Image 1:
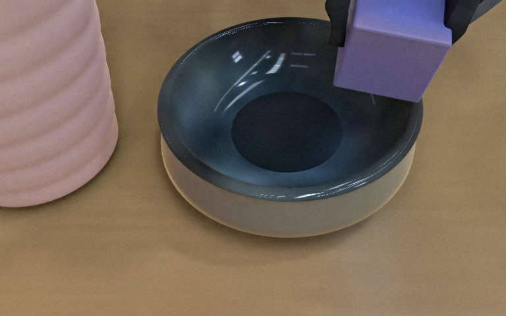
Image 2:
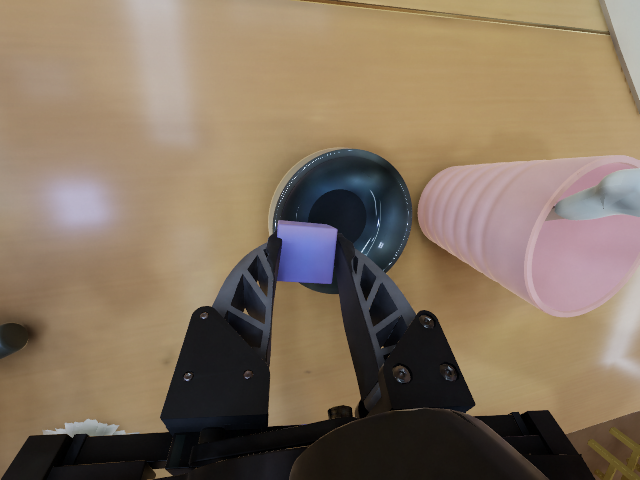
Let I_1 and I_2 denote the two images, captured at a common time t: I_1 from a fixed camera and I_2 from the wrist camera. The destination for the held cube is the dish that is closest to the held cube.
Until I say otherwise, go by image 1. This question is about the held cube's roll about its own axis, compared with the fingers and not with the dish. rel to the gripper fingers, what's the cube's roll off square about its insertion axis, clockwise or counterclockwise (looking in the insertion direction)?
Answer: clockwise
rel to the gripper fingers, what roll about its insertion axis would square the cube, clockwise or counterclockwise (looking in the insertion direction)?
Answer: counterclockwise
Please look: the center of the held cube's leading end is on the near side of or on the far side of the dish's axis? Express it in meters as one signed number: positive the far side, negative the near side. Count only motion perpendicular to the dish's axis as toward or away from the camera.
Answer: 0.0125
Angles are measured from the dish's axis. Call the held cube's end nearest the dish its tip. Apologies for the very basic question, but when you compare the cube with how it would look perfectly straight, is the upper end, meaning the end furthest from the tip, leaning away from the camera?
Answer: No
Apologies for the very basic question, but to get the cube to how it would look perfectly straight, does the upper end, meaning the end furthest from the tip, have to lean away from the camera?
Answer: Yes
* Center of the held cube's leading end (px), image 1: [377, 64]
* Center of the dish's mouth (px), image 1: [288, 92]
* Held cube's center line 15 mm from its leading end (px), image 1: [391, 34]
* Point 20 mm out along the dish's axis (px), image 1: [290, 46]
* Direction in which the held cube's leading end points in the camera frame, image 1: [-0.08, 0.52, 0.85]
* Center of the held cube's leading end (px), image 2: [301, 246]
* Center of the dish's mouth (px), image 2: [347, 226]
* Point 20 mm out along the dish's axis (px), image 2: [359, 235]
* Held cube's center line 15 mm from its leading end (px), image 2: [303, 250]
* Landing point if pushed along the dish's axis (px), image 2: [299, 242]
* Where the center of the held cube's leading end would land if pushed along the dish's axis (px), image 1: [374, 79]
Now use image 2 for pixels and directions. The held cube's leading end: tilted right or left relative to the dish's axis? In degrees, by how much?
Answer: 5° right
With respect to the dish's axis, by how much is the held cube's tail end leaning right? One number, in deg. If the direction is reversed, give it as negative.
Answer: -5
